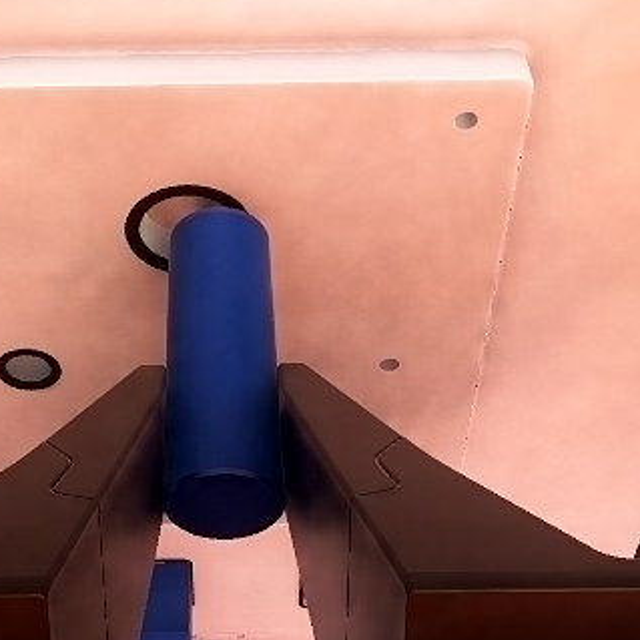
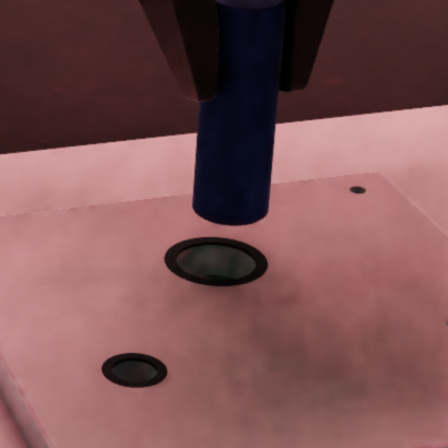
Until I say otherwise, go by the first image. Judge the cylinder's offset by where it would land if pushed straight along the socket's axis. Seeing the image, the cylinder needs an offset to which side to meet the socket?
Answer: The left

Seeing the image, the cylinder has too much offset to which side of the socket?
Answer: The right

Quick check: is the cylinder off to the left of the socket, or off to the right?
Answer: It's off to the right.

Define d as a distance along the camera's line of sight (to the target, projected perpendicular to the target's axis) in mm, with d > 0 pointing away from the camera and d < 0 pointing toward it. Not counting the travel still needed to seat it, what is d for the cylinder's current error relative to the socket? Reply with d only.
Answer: -7
